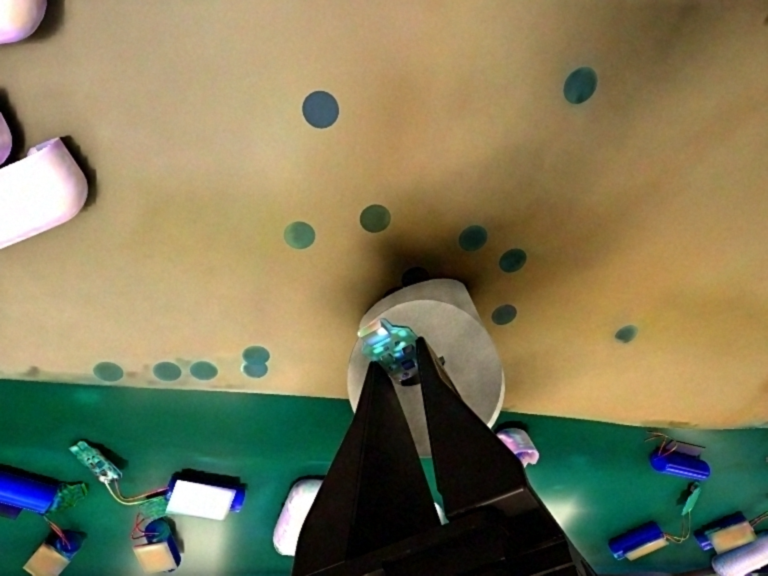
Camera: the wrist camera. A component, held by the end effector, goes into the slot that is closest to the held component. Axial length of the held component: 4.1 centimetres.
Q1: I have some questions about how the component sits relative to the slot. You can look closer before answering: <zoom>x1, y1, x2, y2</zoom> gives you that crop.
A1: <zoom>340, 290, 520, 470</zoom>
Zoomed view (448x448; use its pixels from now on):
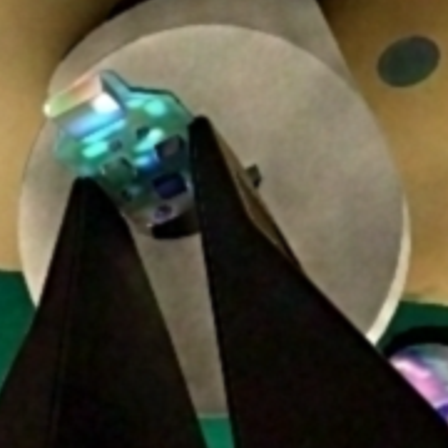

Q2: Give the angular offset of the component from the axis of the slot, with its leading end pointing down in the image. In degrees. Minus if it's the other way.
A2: 18

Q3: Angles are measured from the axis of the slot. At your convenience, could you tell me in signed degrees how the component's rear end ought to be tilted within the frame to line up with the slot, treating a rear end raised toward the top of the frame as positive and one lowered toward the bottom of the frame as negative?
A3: -18°

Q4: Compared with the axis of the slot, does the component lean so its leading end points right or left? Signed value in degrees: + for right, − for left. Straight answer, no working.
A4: 14

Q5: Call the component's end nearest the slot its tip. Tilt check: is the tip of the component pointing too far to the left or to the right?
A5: right

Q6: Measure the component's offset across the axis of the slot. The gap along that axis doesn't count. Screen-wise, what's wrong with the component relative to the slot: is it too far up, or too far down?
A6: It's too far down on the screen.
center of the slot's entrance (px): x=200, y=209
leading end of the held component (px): x=196, y=206
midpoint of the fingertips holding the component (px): x=161, y=170
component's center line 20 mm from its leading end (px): x=140, y=152
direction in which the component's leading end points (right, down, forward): [0.49, 0.54, 0.69]
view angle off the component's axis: 36°

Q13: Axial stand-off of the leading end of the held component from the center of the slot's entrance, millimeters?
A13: Unclear when looking along the axis: about 4 to 27 mm. A look from the side would help.
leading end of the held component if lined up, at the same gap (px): x=176, y=195
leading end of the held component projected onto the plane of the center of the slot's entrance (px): x=218, y=219
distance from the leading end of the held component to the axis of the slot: 3.8 mm
